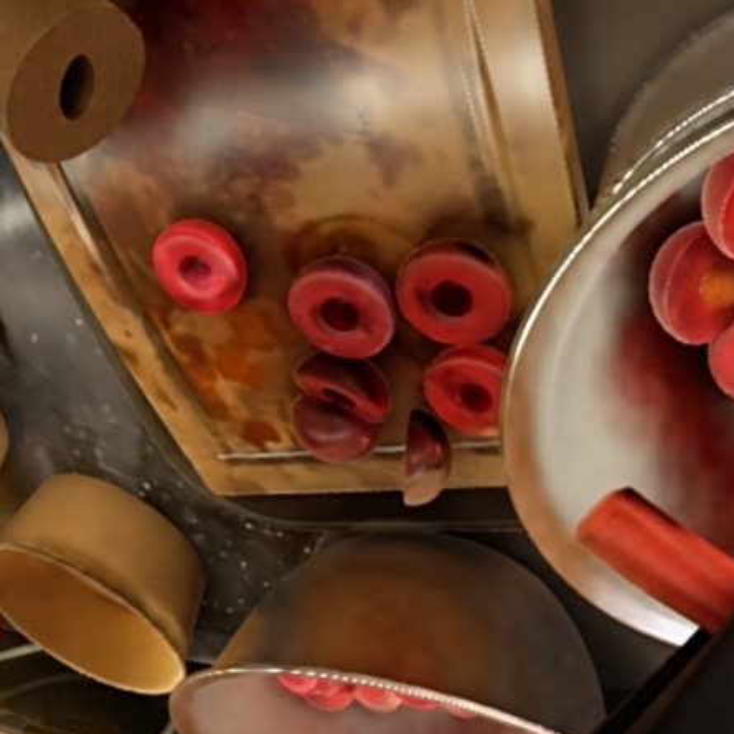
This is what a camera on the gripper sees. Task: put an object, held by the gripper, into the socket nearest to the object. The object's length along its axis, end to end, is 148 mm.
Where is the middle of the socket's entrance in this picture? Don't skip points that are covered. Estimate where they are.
(77, 88)
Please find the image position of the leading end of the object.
(591, 510)
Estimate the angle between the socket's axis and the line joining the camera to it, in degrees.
42°
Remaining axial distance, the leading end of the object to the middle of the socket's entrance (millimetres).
148.0 mm
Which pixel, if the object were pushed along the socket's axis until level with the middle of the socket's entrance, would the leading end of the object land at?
(61, 76)
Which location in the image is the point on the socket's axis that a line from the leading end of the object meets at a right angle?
(593, 508)
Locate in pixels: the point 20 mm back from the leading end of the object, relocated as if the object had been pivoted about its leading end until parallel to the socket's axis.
(692, 584)
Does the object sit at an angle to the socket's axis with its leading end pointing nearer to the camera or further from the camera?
nearer
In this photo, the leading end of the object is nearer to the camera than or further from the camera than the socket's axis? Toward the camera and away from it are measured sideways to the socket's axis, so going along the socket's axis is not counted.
nearer
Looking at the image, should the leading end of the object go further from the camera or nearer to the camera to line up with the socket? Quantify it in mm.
further, 6.6 mm
